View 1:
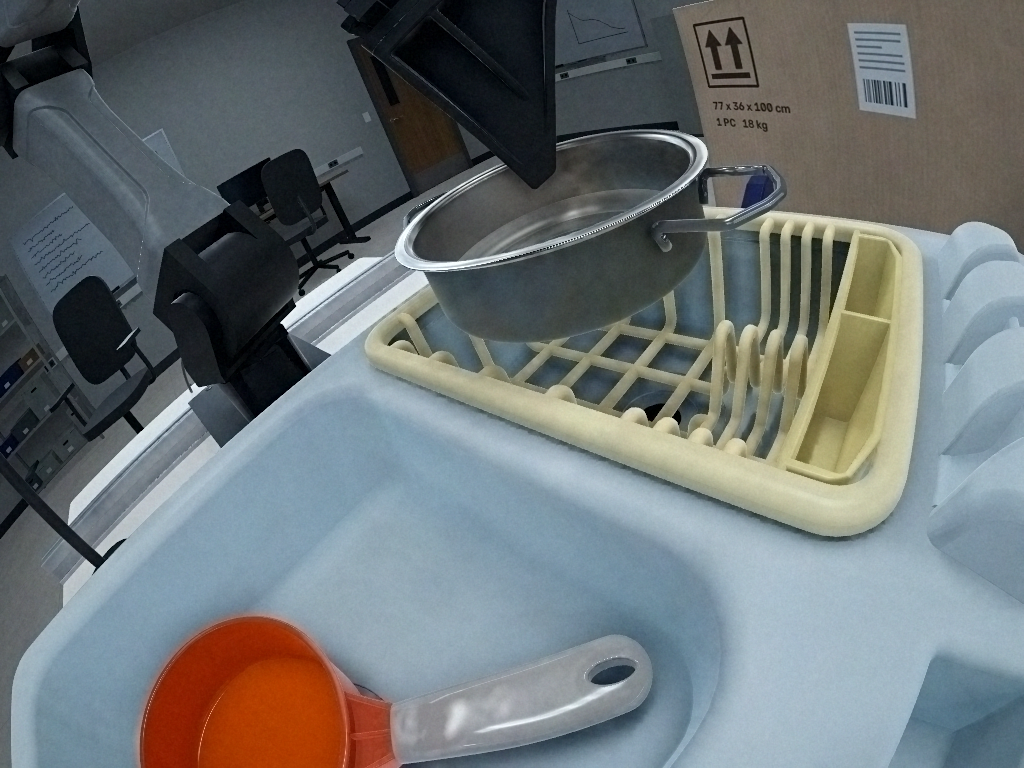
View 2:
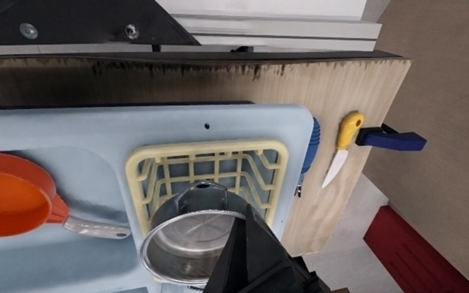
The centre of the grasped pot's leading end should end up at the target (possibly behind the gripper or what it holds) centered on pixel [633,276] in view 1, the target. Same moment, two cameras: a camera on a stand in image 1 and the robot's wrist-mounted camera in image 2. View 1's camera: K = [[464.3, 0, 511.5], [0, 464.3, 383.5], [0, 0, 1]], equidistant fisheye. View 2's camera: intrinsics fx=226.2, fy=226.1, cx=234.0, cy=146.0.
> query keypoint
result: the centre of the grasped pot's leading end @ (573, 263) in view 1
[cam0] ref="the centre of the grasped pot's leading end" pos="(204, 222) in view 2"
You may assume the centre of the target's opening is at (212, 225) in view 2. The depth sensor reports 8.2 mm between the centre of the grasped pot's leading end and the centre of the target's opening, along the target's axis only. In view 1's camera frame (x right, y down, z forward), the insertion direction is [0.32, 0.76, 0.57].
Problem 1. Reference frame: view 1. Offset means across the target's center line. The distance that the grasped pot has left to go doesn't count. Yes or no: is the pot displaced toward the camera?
No

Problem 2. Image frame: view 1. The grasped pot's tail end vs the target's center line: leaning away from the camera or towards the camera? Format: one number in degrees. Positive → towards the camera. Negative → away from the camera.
3

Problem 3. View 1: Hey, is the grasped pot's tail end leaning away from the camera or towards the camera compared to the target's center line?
Towards

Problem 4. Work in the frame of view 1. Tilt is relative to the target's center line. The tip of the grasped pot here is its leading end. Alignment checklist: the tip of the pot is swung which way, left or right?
right

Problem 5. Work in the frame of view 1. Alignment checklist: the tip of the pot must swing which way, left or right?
left

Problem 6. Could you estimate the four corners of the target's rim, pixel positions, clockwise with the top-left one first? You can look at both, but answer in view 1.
(366, 338), (546, 210), (905, 232), (871, 500)

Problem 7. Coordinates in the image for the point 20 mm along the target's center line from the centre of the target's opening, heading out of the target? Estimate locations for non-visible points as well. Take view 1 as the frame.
(620, 221)

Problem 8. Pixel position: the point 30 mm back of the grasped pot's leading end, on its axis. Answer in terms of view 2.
(205, 252)

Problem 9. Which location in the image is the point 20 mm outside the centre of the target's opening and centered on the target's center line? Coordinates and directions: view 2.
(215, 243)

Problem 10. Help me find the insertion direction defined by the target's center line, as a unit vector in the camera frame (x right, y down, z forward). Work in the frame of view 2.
[-0.21, -0.54, 0.81]

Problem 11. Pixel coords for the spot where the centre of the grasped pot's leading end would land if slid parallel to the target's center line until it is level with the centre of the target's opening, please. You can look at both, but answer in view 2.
(203, 214)

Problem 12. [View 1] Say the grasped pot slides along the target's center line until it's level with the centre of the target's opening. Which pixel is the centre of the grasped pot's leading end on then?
(579, 284)

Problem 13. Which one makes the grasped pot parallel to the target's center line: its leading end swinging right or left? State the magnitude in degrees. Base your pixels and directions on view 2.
Left, 4°

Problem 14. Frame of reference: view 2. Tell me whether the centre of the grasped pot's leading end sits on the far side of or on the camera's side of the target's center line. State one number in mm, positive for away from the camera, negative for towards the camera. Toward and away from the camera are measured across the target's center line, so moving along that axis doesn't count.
-17.3

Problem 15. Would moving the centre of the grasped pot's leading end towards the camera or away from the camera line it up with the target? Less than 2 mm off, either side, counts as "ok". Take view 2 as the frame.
Away
